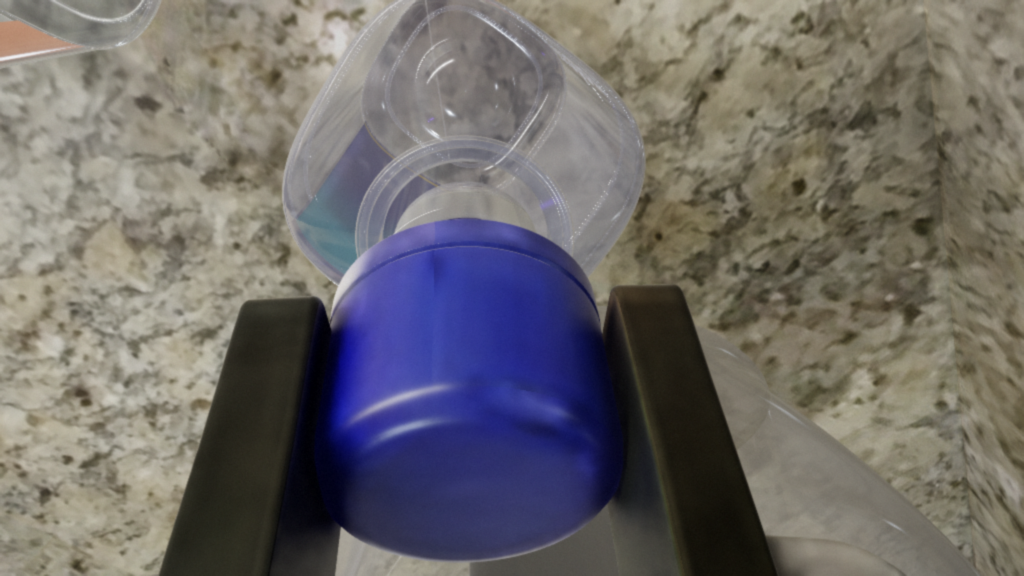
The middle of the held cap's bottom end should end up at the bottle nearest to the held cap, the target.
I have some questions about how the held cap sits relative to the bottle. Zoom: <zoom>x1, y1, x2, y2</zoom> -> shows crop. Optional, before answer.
<zoom>300, 90, 770, 560</zoom>
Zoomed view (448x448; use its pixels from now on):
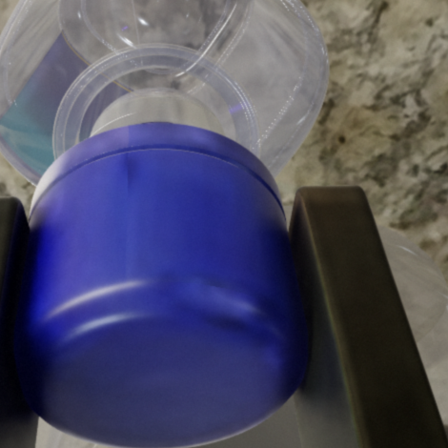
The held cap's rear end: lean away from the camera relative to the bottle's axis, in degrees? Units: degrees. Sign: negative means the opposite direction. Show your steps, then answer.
If it were straight, the held cap would be seen about 27° from end-on
It's seen about 45° from end-on
Its rear end leans 45 - 27 = 18° farther from the camera, so its leading end points closer to the camera
Answer: 18
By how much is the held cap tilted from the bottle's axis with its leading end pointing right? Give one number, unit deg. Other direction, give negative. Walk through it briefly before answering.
Leading end at (158, 220)
20 mm back along its center line: (161, 361)
If it were straight, that would be at (159, 317)
The difference has a component of 2.2 px right
At about 10.17 px/mm, that's 2.2 / 10.17 = 0.2 mm
Its rear end leans asin(0.2 / 20) = 1° that way, so its leading end points left
Answer: -1
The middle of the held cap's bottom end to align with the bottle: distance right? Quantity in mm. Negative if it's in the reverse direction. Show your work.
Leading end at (158, 220), bottle at (158, 199)
Gap along the axis ≈ 6.1 mm
Pushed straight on, it lands at (158, 199)
Its miss has a component of 0.5 px left
Scale that way ≈ 7.56 px/mm
Offset = 0.5 / 7.56 = 0.1 mm
Answer: 0.1
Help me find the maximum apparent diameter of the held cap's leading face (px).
250 px
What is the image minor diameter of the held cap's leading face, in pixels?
177 px
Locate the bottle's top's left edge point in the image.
(61, 200)
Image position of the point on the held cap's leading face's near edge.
(157, 120)
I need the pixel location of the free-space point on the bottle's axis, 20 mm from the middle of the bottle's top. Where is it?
(159, 281)
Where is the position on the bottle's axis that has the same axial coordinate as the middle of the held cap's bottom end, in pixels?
(158, 220)
